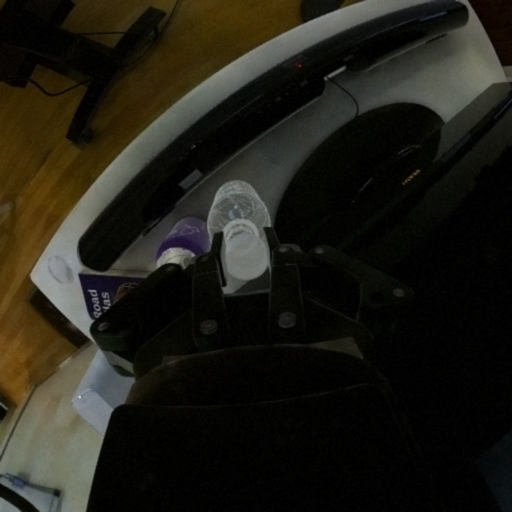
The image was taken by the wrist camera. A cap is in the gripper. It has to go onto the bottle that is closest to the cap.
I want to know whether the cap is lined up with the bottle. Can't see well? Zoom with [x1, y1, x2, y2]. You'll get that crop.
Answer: [210, 200, 310, 300]
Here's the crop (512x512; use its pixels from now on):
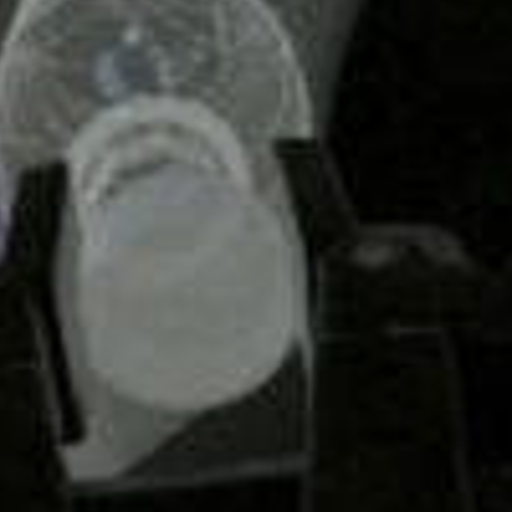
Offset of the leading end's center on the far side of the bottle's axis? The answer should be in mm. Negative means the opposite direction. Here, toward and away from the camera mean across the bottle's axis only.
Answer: -3
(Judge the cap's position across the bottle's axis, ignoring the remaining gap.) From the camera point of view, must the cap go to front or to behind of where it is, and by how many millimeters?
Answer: To behind, 3 mm
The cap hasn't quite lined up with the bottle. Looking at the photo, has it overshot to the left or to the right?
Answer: It has overshot to the right.
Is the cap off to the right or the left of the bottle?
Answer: It's off to the right.
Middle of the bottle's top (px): [159, 217]
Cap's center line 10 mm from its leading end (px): [187, 304]
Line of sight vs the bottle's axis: 20°
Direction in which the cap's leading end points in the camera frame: [-0.06, -0.46, 0.89]
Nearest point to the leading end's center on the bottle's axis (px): [169, 294]
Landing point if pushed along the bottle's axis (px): [173, 195]
